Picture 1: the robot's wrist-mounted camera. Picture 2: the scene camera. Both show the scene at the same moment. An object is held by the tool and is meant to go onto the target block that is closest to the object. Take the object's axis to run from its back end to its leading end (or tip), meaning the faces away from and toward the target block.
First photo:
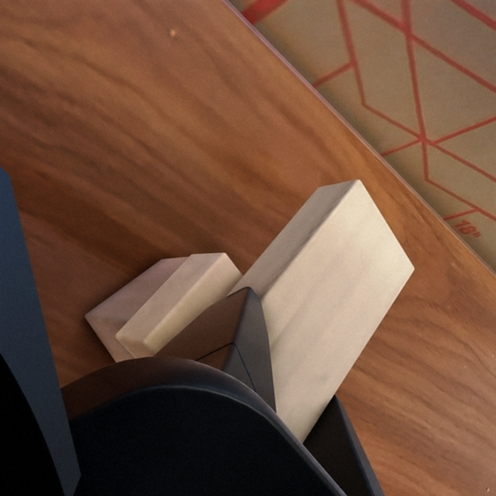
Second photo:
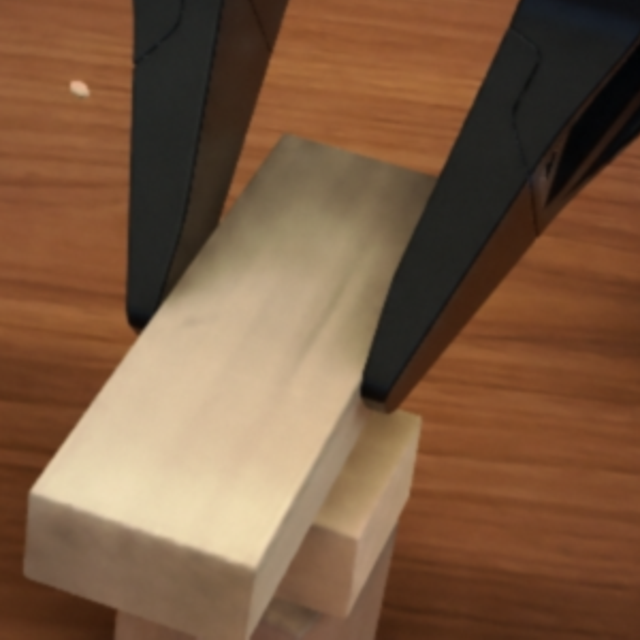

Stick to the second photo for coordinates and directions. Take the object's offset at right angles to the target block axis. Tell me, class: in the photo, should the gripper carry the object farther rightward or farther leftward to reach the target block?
It should carry it farther rightward.

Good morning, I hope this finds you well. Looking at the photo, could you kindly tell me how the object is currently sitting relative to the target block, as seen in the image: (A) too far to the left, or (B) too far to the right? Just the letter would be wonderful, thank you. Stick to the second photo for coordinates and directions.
A

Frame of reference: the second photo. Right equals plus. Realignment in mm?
5.2 mm

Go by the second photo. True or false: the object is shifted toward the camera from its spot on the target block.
False

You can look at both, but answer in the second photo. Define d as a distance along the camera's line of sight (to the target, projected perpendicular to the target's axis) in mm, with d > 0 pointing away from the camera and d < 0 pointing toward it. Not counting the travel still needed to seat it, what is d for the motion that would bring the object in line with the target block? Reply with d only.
-1.8

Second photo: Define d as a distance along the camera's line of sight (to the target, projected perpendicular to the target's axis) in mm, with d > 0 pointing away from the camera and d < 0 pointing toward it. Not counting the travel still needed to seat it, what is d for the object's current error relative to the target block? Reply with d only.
1.8
